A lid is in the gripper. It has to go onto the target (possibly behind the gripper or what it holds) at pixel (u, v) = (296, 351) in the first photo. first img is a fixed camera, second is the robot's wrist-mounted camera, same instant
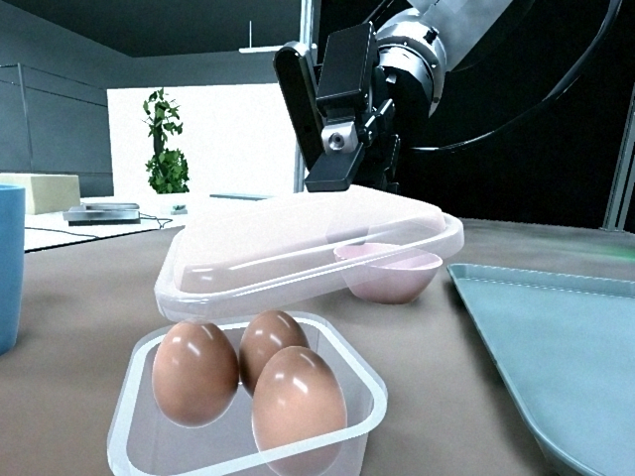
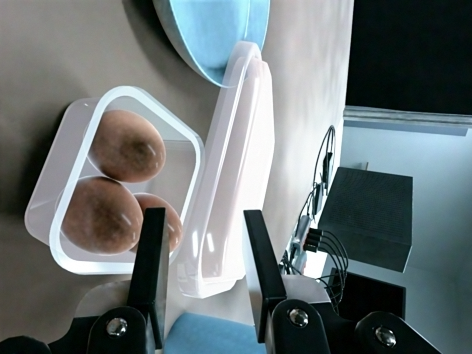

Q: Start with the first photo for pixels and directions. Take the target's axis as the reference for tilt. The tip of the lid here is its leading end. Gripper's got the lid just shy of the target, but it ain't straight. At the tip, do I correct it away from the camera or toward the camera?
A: Toward

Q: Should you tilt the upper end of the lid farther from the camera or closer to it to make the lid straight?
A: farther

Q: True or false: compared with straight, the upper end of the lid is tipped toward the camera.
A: True

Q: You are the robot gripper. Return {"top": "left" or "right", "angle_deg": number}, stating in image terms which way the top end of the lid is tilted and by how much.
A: {"top": "left", "angle_deg": 11}

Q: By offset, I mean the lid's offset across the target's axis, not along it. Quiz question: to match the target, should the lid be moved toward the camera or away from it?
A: Toward it

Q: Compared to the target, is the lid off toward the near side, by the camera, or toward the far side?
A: Toward the far side, 5.6 mm.
